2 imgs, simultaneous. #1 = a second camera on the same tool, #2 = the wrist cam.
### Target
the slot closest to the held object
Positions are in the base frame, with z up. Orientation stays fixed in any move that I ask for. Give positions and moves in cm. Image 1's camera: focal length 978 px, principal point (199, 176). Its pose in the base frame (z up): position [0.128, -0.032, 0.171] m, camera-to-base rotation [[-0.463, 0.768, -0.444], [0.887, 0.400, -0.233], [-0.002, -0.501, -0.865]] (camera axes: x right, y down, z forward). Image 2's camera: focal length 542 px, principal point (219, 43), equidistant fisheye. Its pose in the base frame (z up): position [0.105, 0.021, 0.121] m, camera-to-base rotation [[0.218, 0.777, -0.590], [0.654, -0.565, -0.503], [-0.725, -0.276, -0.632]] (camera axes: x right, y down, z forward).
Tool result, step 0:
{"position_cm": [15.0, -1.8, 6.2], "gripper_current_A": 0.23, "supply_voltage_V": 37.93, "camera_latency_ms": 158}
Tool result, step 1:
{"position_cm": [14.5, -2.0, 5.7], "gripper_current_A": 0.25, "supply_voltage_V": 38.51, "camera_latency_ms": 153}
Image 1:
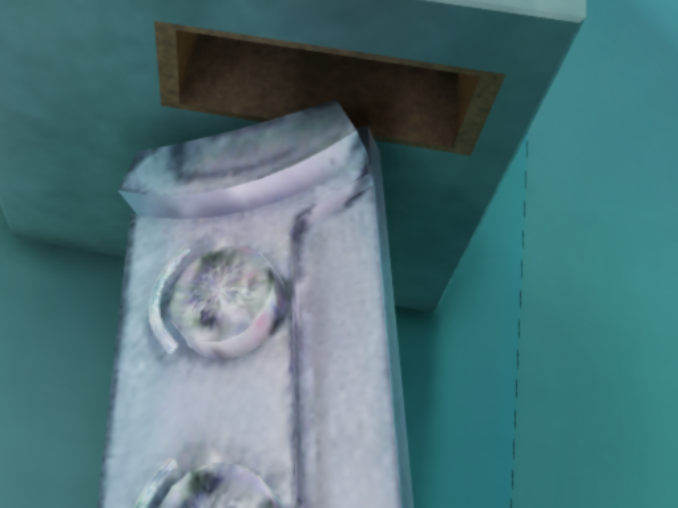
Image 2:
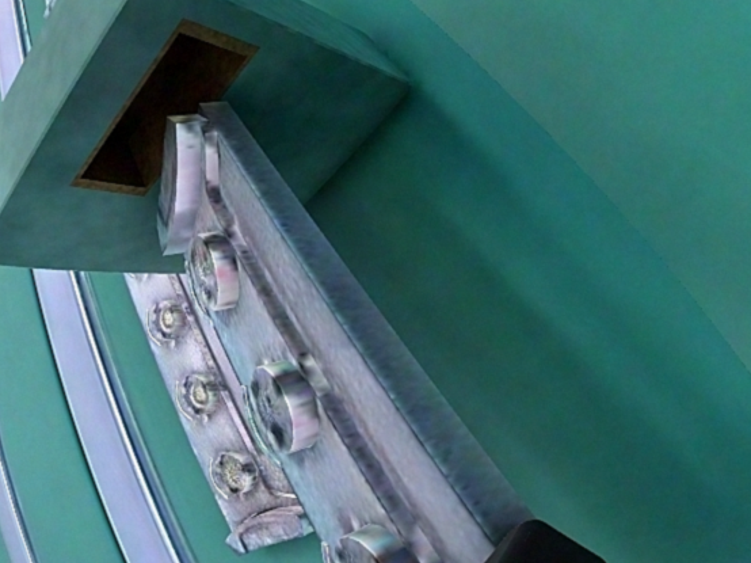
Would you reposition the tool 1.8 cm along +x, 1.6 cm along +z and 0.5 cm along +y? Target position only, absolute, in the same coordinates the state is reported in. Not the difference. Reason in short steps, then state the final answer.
Now at [14.5, -2.0, 5.7]
Move by [1.8, 0.5, 1.6]
x: 14.5 + 1.8 = 16.3
y: -2.0 + 0.5 = -1.5
z: 5.7 + 1.6 = 7.3
=> [16.3, -1.5, 7.3]

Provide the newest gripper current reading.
0.25 A

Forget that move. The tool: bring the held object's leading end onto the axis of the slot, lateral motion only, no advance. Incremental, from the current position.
[-0.3, 0.9, 1.2]

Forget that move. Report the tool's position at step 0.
[15.0, -1.8, 6.2]

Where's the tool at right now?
[14.5, -2.0, 5.7]
